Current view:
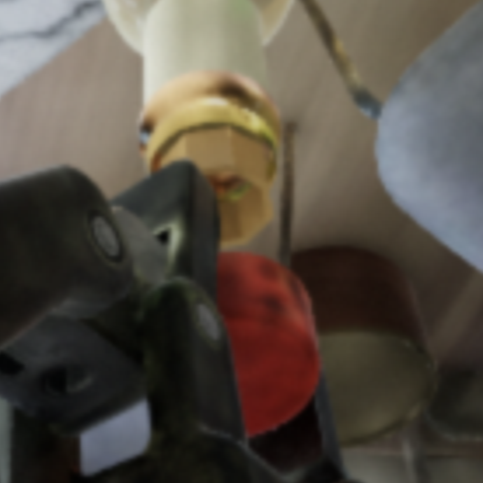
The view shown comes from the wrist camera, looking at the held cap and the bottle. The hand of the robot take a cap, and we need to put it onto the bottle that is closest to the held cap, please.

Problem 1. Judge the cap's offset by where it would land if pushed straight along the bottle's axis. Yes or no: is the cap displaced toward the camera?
Yes
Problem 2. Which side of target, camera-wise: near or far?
Near.
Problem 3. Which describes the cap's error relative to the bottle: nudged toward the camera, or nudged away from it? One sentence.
It's nudged toward the camera.
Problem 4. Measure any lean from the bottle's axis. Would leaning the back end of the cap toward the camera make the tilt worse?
Yes
